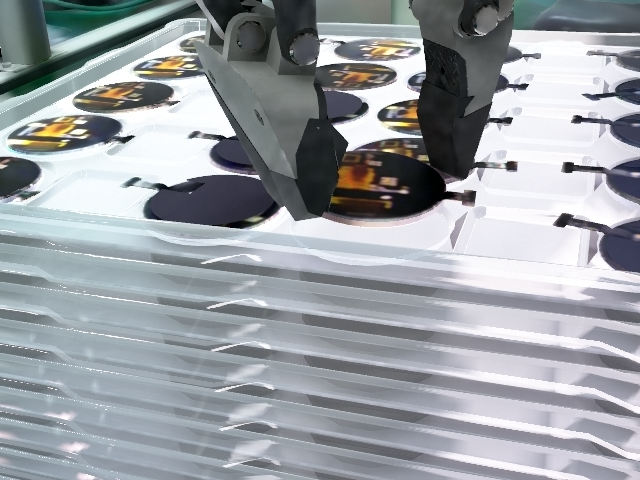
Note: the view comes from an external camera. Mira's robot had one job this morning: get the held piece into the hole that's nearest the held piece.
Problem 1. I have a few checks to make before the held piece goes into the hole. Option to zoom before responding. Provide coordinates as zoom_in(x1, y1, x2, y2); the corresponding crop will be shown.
zoom_in(250, 30, 550, 330)
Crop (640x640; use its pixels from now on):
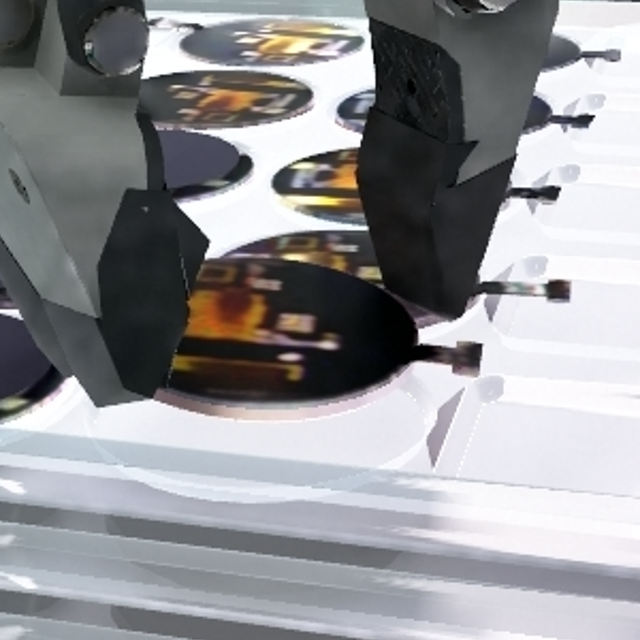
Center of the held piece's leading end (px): (257, 343)
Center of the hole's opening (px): (258, 405)
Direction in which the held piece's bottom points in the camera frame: [-0.01, 0.85, 0.52]
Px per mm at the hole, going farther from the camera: 3.0
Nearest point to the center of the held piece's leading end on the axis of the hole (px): (257, 362)
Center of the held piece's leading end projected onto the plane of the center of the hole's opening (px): (258, 386)
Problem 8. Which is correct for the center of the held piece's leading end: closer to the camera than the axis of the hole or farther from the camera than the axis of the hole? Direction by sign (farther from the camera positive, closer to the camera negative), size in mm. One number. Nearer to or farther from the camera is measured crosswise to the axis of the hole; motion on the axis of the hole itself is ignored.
6.7
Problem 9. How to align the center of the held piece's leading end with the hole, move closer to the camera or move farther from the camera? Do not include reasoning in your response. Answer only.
Closer
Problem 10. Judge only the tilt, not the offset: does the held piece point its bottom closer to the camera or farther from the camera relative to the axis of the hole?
Farther
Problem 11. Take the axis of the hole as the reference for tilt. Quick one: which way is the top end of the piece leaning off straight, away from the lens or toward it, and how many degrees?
Toward the lens, 5°
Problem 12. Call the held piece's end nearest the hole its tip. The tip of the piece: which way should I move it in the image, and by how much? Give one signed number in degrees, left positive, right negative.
-3°
